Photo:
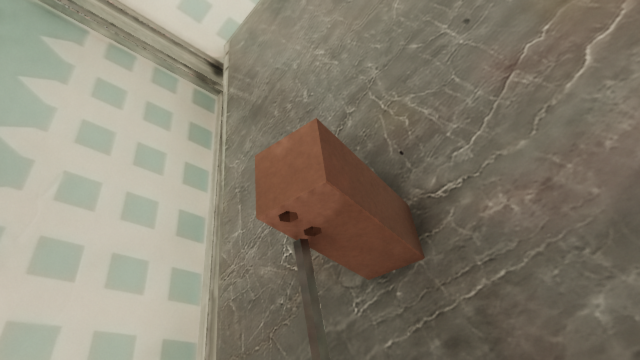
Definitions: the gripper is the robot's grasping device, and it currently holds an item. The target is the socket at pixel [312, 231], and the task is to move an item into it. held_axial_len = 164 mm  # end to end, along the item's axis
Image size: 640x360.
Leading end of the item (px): (301, 242)
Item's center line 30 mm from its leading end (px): (318, 342)
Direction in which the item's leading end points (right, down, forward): [-0.18, -0.77, 0.62]
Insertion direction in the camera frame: [-0.12, -0.79, 0.61]
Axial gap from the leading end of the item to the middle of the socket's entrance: 4.6 mm
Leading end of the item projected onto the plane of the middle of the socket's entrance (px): (299, 229)
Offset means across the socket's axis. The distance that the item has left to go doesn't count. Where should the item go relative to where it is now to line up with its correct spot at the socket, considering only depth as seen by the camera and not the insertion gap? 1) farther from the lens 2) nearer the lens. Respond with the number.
1
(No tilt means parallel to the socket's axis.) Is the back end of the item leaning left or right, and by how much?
Right, 4°
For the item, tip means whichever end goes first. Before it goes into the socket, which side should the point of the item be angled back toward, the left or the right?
It should be angled back toward the right.
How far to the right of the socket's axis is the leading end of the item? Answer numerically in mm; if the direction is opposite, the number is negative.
-4.0
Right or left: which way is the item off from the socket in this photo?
It's off to the left.
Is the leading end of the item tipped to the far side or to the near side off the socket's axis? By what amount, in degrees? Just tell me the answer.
Far side, 1 degree
